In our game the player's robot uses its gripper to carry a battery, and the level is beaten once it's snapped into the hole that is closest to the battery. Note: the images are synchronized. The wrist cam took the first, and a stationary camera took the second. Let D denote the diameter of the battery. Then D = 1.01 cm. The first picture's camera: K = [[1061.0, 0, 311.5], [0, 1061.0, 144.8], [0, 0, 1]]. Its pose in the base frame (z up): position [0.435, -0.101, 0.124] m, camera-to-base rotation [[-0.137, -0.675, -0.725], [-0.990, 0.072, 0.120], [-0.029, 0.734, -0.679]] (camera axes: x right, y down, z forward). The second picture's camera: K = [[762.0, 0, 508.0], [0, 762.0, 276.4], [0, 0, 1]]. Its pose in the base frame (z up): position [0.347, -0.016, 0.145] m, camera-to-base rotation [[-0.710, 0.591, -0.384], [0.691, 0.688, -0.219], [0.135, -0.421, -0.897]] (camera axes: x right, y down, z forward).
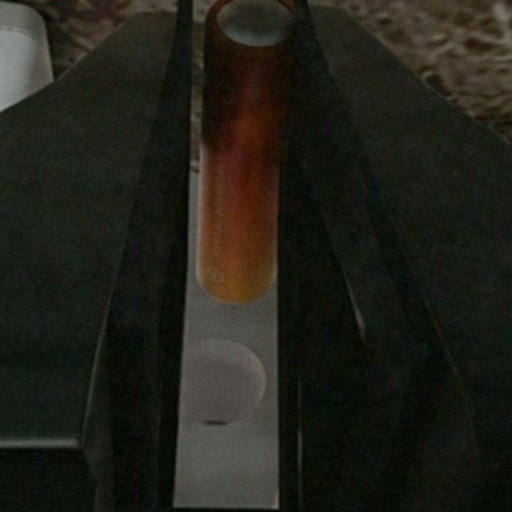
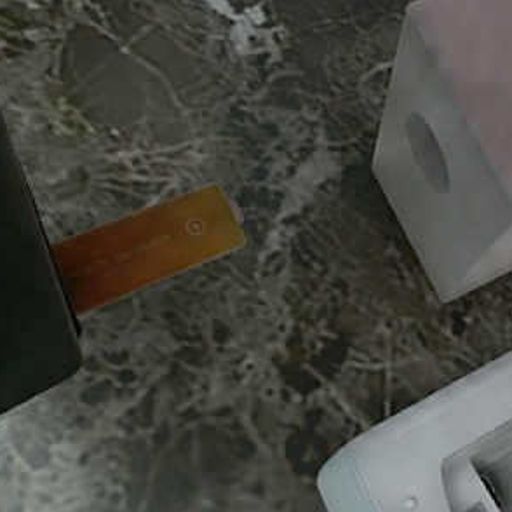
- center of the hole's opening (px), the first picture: [216, 380]
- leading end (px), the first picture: [235, 278]
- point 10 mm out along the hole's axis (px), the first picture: [218, 345]
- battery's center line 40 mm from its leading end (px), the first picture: [254, 46]
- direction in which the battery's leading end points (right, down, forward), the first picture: [-0.10, 0.68, 0.73]
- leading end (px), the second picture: [239, 210]
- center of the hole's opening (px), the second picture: [427, 153]
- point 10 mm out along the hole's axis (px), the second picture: [370, 177]
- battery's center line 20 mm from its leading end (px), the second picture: [99, 266]
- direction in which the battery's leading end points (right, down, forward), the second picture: [0.85, -0.41, 0.32]
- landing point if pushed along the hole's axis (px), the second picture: [421, 135]
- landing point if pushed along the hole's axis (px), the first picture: [228, 395]
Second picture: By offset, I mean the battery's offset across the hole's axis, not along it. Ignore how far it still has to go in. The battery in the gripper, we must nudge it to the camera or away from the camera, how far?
Away from the camera, 1.0 mm.
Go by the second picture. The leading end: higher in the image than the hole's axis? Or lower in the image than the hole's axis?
higher
